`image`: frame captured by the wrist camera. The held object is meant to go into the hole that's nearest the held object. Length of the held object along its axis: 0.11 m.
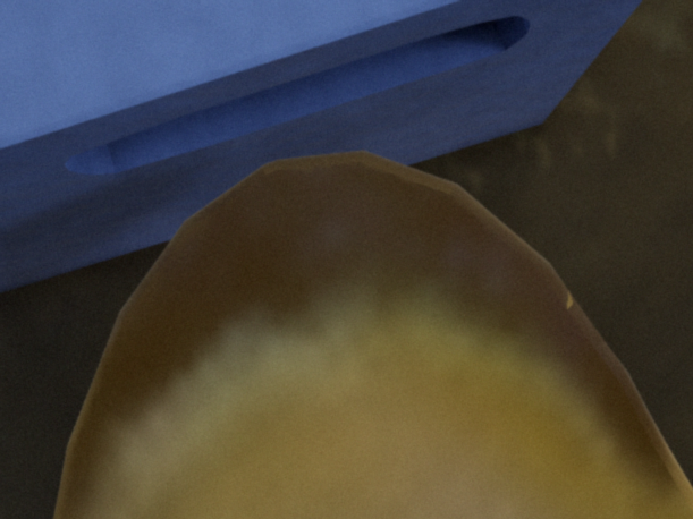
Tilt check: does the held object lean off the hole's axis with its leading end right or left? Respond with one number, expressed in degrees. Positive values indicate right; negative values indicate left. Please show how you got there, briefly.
Leading end at x=319, y=155
30 mm back along its center line: x=352, y=484
If it were straight, that would be at x=416, y=471
The difference has a component of 64.3 px left
At about 11.07 px/mm, that's 64.3 / 11.07 = 5.8 mm
Its rear end leans asin(5.8 / 30) = 11° that way, so its leading end points right
Final answer: 11
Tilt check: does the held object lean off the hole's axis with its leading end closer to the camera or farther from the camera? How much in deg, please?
0°
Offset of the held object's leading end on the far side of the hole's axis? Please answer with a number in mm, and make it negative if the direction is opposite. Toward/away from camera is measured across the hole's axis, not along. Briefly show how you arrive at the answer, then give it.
Leading end at x=319, y=155, hole at x=298, y=99
Gap along the axis ≈ 6.1 mm
Pushed straight in, it lands at x=300, y=92
Its miss has a component of 7.0 px closer to the camera
Scale that way ≈ 2.72 px/mm
Offset = 7.0 / 2.72 = 2.6 mm
Final answer: -2.6
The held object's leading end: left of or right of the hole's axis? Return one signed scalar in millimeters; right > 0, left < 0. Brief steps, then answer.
Leading end at x=319, y=155, hole at x=298, y=99
Gap along the axis ≈ 6.1 mm
Pushed straight in, it lands at x=300, y=92
Its miss has a component of 3.8 px right
Scale that way ≈ 10.73 px/mm
Offset = 3.8 / 10.73 = 0.4 mm
Final answer: 0.4
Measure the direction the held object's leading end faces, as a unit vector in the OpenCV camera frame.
[-0.10, -0.99, 0.03]
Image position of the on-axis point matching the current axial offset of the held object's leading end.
x=317, y=161
